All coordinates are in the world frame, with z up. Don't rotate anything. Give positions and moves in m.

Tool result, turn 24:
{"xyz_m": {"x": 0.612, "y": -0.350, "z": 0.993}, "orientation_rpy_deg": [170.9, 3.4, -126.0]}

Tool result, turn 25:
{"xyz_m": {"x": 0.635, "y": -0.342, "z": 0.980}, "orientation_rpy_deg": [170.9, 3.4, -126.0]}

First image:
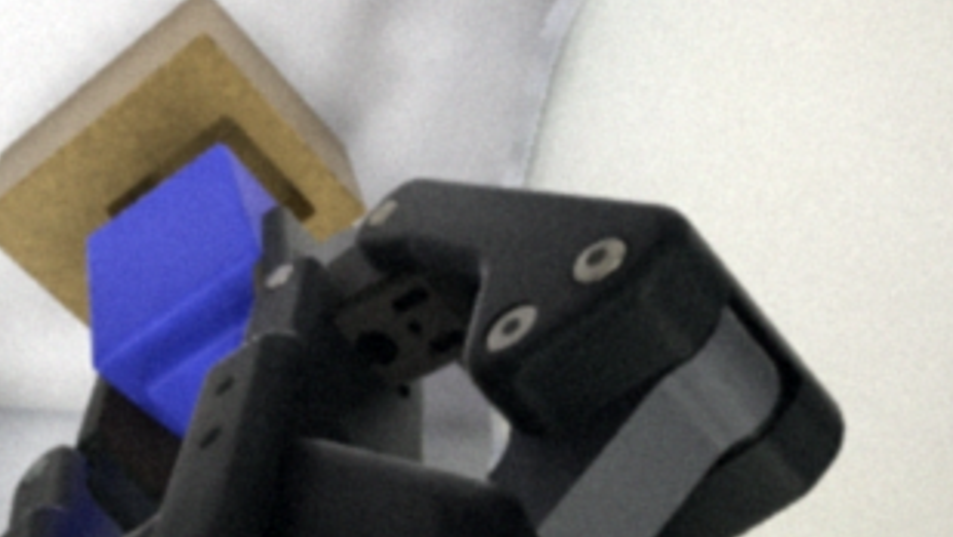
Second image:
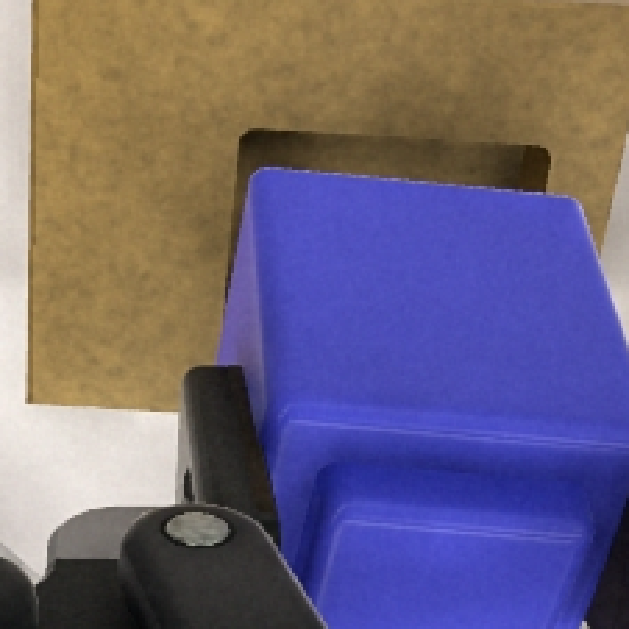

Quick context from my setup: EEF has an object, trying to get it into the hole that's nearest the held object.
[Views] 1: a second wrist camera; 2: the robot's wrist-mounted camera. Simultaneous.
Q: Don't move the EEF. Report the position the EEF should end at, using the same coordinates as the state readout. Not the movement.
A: {"x": 0.635, "y": -0.342, "z": 0.980}

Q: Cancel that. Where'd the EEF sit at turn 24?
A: {"x": 0.612, "y": -0.350, "z": 0.993}

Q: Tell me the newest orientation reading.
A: [170.9, 3.4, -126.0]

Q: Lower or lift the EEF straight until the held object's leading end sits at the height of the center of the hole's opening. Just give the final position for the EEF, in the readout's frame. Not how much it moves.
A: {"x": 0.635, "y": -0.342, "z": 0.965}
